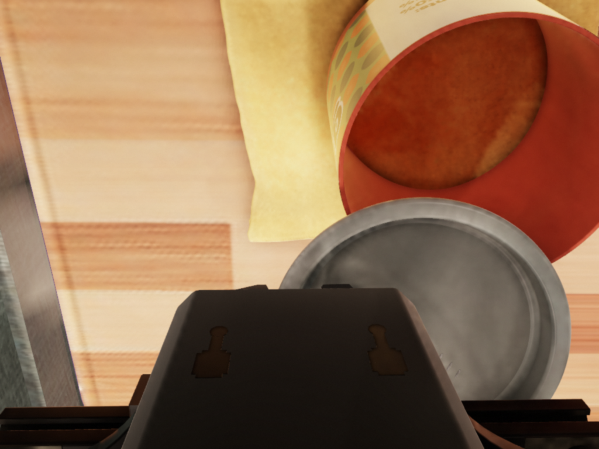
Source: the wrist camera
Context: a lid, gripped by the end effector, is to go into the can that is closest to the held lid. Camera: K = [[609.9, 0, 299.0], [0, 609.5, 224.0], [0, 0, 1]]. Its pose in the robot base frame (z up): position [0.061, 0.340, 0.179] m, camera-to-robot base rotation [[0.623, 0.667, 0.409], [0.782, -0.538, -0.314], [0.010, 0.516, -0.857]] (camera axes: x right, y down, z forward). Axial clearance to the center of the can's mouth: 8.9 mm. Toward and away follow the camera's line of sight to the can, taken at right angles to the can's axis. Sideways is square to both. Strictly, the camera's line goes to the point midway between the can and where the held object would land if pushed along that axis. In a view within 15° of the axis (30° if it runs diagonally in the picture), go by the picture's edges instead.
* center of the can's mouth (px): (487, 166)
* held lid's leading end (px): (414, 330)
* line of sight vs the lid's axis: 27°
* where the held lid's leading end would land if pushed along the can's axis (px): (407, 306)
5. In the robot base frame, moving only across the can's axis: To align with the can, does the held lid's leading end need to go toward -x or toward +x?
-x
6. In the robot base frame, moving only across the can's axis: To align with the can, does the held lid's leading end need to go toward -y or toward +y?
+y
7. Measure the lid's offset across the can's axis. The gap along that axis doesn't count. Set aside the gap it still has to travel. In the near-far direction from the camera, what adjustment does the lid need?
Move it nearer the camera.
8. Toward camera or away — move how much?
28.6 mm toward the camera.
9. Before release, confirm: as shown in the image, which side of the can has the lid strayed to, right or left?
Left
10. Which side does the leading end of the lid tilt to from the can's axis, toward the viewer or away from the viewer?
away
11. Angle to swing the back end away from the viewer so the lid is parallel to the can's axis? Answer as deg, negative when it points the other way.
+15
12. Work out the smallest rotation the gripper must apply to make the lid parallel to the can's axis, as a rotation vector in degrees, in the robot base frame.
[6, 14, 0]
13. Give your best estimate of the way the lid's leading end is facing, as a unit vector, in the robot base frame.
[0.24, -0.10, -0.97]
